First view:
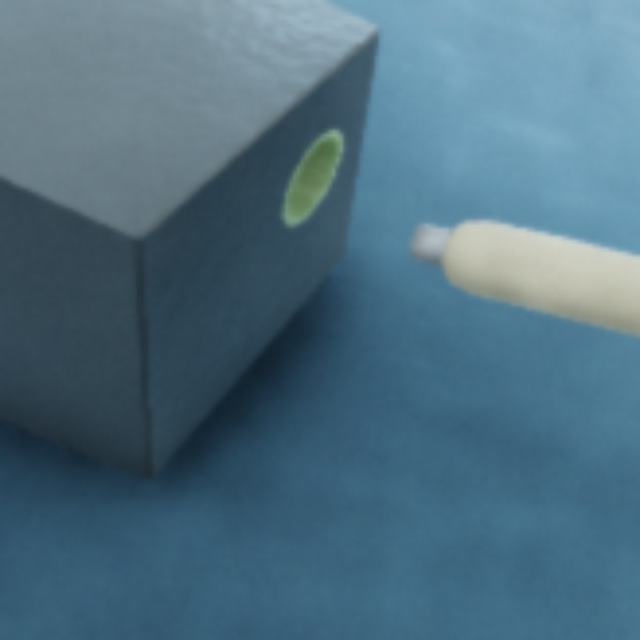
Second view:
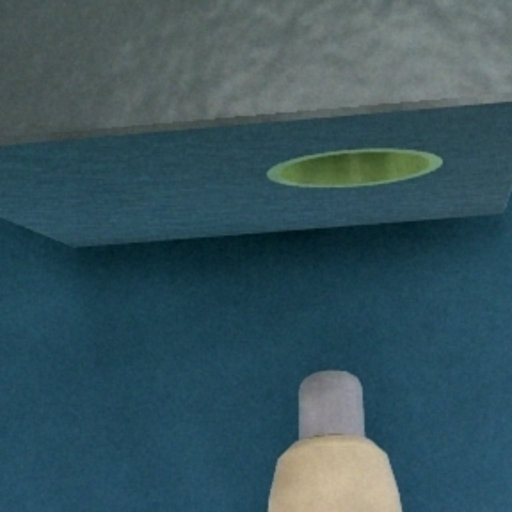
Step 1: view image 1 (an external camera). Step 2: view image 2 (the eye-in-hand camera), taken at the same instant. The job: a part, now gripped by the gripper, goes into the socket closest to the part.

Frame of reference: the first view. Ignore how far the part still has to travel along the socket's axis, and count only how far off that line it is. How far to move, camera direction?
2.9 mm away from the camera.
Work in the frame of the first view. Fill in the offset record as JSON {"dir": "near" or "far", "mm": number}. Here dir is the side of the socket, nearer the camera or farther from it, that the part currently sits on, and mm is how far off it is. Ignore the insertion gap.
{"dir": "near", "mm": 2.9}
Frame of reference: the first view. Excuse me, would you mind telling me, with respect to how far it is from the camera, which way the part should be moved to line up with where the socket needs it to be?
Farther from the camera
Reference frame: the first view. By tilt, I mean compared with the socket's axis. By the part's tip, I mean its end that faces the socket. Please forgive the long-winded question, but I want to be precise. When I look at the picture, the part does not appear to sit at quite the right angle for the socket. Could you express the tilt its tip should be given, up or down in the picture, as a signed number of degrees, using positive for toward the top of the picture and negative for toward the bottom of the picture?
+11°
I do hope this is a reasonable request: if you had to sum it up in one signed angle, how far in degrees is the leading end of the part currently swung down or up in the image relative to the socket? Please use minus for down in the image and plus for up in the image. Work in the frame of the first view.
-11°
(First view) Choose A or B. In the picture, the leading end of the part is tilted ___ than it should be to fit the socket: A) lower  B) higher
A
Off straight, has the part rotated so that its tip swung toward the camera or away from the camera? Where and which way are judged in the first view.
Away from the camera
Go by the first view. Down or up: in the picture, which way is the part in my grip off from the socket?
down
